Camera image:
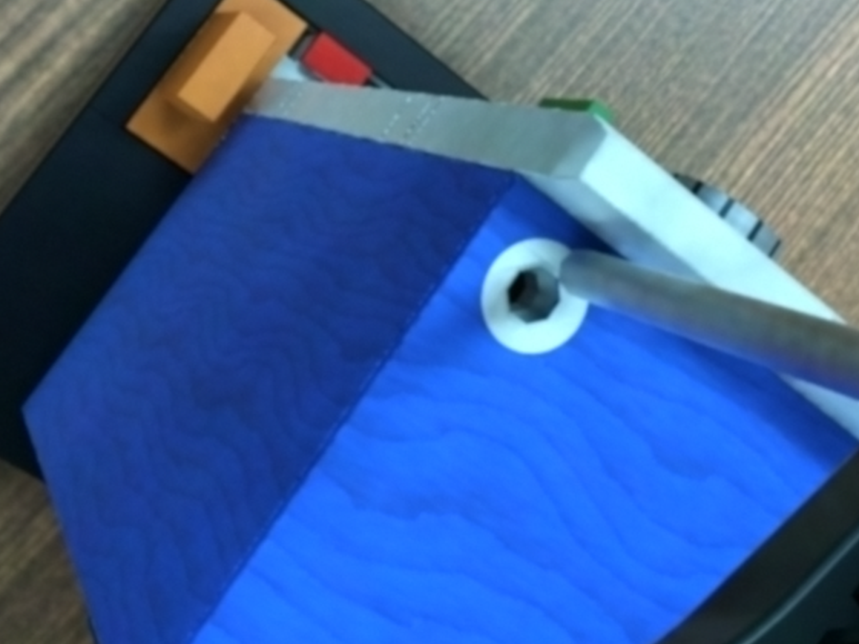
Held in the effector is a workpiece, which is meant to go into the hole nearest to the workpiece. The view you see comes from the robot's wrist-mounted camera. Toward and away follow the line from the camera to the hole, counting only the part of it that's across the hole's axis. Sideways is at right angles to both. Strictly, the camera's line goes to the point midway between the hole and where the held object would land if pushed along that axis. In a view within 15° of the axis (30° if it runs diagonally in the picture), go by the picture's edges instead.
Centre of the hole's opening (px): x=536, y=296
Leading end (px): x=568, y=268
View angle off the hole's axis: 25°
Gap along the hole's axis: 1.9 mm
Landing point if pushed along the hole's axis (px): x=563, y=267
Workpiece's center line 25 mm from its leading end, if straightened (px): x=640, y=293

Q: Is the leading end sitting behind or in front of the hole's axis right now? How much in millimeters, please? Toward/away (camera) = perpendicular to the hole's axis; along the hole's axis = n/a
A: 2.6 mm behind

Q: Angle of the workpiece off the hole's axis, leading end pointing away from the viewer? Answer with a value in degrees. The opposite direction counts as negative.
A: 2
